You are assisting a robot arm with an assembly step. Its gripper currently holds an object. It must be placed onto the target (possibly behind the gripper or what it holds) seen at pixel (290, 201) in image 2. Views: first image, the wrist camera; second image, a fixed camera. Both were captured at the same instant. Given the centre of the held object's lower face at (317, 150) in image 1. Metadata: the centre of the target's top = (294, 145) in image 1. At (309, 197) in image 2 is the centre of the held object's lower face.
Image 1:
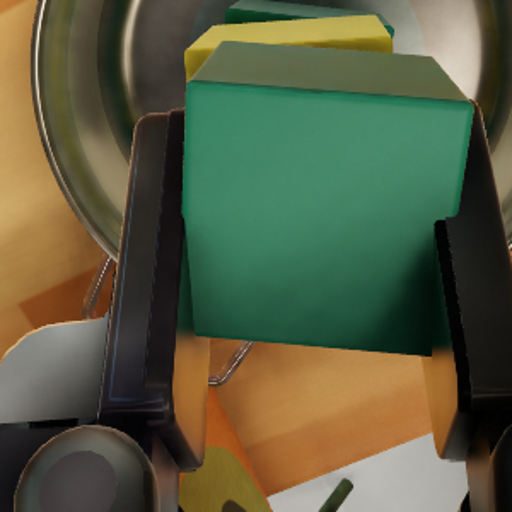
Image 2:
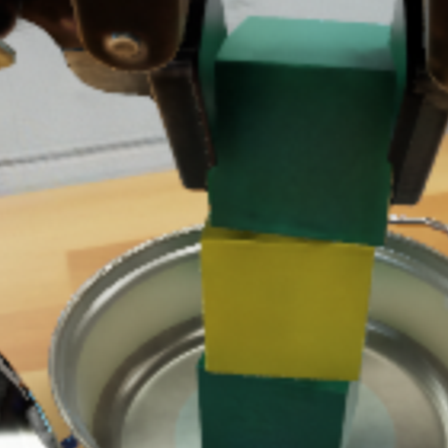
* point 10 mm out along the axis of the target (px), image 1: (291, 165)
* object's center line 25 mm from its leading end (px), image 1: (317, 212)
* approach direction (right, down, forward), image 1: [0.05, -0.30, 0.95]
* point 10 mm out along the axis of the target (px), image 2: (292, 150)
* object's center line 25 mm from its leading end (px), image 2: (313, 62)
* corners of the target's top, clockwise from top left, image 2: (220, 164), (367, 170), (376, 247), (197, 238)
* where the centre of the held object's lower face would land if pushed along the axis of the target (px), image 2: (309, 203)
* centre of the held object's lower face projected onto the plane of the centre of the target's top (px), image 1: (317, 148)
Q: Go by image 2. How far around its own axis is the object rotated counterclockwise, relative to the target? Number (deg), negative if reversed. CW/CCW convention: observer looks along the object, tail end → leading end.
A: -8
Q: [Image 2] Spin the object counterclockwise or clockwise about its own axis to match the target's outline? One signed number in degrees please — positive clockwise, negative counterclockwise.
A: -8
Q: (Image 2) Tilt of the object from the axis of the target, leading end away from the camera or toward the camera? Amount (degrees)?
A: away, 1°
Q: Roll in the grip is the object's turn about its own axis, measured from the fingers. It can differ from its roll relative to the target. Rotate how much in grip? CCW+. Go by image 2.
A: +7°
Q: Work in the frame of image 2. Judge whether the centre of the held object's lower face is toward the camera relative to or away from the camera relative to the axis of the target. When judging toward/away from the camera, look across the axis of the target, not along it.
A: toward
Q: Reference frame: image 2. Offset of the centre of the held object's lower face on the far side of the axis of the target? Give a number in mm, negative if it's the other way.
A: -0.7
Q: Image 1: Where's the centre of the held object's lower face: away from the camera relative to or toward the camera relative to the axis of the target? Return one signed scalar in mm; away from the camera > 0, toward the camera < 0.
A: 0.2
